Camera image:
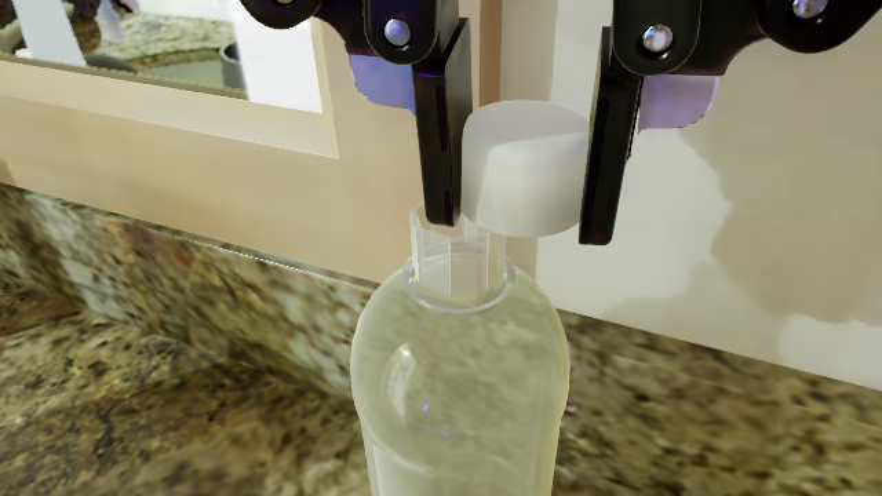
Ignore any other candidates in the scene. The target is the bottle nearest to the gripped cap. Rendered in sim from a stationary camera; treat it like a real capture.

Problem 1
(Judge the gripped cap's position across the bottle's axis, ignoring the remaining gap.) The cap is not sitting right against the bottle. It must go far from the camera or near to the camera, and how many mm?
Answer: Far from the camera, by 2 mm.
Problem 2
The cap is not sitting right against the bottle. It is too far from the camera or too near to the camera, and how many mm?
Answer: Too near to the camera, by 2 mm.
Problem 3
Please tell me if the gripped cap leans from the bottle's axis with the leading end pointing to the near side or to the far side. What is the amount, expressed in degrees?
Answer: 0°
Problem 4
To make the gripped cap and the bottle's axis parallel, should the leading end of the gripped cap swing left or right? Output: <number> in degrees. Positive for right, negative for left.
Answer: 1
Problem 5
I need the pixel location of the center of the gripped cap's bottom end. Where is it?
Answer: (521, 203)
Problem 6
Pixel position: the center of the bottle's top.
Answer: (457, 213)
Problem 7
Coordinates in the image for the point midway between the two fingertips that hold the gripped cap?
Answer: (521, 209)
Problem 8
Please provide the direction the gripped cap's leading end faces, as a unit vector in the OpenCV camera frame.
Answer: [0.01, 0.82, 0.57]
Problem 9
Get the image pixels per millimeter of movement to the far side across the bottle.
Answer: 2.3
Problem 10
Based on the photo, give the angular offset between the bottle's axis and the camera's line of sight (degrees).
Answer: 58°
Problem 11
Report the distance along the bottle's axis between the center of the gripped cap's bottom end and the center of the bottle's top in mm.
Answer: 4 mm
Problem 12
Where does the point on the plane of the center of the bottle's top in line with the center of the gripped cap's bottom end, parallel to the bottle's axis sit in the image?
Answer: (520, 220)
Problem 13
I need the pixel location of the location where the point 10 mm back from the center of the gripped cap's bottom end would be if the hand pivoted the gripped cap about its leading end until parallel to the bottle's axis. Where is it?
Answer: (524, 162)
